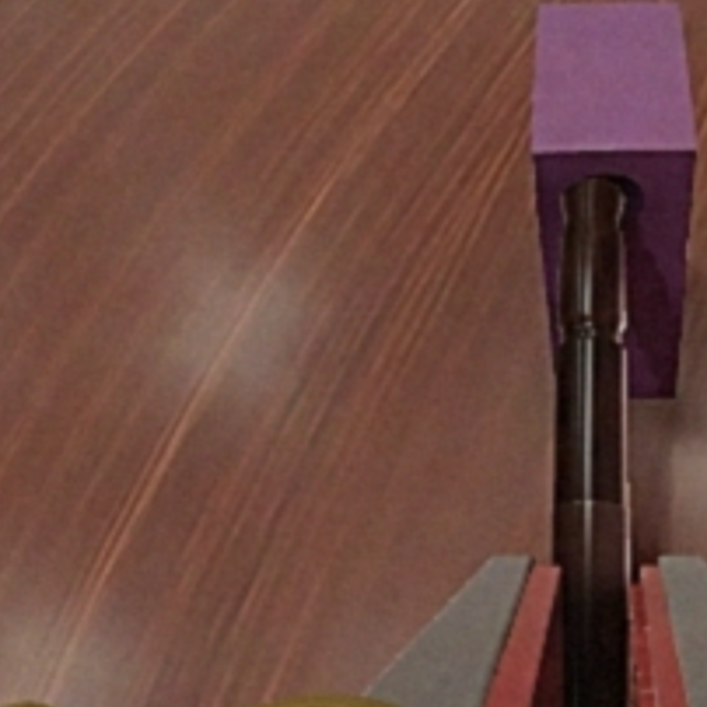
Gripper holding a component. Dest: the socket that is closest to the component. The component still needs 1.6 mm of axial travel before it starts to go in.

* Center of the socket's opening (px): (606, 200)
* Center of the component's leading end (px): (592, 192)
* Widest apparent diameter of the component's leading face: 63 px
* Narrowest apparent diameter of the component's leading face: 33 px
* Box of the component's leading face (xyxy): [560, 175, 623, 208]
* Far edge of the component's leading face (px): (592, 208)
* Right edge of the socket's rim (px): (645, 199)
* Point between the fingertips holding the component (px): (596, 664)
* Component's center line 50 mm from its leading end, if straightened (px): (597, 522)
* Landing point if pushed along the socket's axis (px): (592, 184)
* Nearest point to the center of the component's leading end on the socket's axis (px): (607, 208)
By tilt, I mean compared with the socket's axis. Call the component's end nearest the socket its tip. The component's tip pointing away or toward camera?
toward
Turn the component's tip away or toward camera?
away
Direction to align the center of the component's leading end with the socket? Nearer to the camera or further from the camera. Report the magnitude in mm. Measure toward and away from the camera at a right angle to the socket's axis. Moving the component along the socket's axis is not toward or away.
Further, 3.1 mm
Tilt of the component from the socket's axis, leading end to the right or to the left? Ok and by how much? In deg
Right, 1 degree
